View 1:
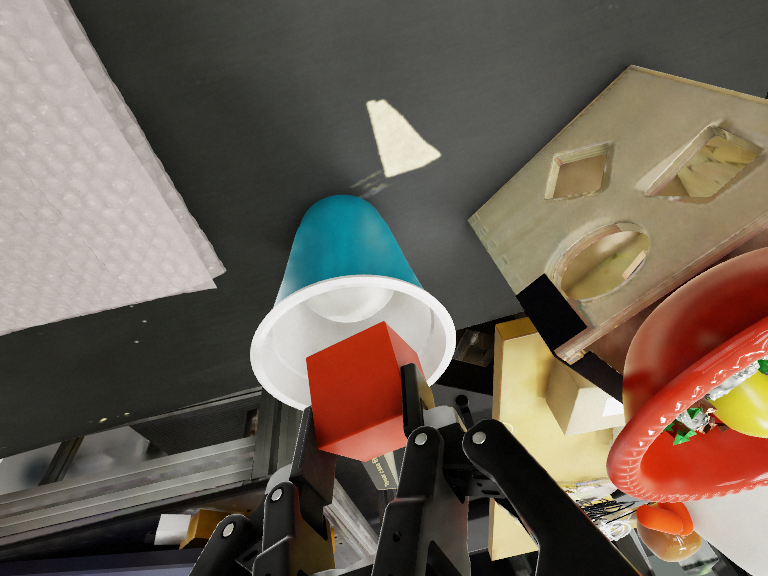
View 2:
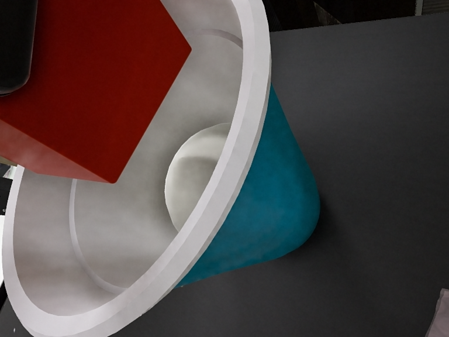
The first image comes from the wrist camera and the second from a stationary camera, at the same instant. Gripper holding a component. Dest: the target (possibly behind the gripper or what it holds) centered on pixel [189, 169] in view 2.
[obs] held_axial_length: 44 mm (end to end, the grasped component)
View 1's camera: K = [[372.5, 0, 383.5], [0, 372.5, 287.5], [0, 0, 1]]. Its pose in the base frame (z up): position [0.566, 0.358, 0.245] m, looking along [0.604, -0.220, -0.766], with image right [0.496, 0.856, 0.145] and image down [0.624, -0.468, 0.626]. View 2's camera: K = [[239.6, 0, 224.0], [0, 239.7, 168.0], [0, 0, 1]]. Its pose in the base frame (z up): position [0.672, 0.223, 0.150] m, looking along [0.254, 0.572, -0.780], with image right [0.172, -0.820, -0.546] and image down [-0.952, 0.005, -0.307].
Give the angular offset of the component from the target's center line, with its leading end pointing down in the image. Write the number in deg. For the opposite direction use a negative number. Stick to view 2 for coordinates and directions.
13

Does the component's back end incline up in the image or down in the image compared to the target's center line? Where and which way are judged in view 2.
Up

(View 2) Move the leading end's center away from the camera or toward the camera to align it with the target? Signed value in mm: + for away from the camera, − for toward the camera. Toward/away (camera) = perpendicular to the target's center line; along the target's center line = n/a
-3

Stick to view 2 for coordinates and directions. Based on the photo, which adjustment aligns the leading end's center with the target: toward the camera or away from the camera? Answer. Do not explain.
Toward
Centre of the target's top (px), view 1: x=350, y=304
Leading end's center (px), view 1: x=364, y=354
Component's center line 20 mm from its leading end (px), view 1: x=373, y=390
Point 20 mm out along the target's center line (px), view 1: x=353, y=328
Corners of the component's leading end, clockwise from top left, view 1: x=304, y=357, x=383, y=319, x=417, y=352, x=349, y=383
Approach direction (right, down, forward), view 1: [-0.15, -0.63, 0.77]
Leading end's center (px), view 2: x=112, y=115
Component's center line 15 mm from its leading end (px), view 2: x=64, y=75
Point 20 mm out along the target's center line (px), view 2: x=151, y=151
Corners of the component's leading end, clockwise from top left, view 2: x=110, y=77, x=194, y=49, x=116, y=185, x=38, y=174
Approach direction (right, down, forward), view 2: [0.55, 0.31, 0.78]
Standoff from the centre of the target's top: 35 mm
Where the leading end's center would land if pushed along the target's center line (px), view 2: x=190, y=156
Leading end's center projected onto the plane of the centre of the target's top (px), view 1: x=358, y=309

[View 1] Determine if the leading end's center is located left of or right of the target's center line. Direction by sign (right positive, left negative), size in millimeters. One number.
4

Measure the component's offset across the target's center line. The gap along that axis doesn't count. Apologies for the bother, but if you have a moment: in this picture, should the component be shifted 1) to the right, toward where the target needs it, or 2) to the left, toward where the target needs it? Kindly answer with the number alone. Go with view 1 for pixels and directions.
2
